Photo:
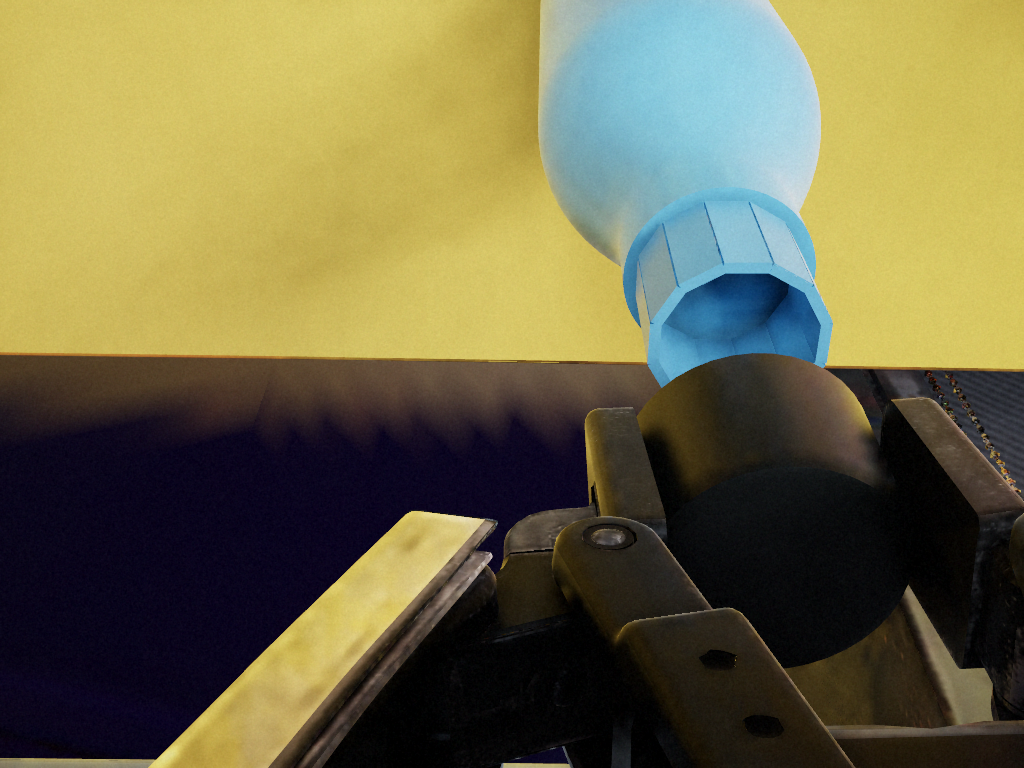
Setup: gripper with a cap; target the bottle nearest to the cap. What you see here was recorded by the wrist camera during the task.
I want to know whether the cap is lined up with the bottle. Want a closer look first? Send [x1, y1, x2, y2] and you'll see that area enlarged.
[540, 180, 1000, 640]
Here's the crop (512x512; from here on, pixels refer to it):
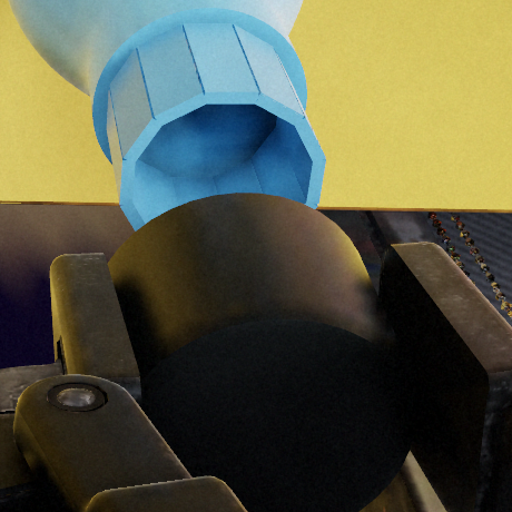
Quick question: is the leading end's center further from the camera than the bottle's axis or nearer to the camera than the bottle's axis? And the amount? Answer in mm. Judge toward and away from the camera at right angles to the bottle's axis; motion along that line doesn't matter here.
Further, 1.8 mm
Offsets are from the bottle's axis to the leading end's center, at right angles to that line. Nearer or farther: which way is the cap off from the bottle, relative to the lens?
Farther
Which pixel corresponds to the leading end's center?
(228, 309)
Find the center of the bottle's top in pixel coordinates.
(221, 183)
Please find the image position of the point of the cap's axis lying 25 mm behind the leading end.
(264, 430)
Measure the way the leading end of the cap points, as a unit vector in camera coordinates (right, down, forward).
[0.00, -0.53, 0.85]
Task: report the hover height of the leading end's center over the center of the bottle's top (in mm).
28.8 mm
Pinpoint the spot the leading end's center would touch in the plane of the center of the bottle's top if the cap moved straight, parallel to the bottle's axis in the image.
(198, 199)
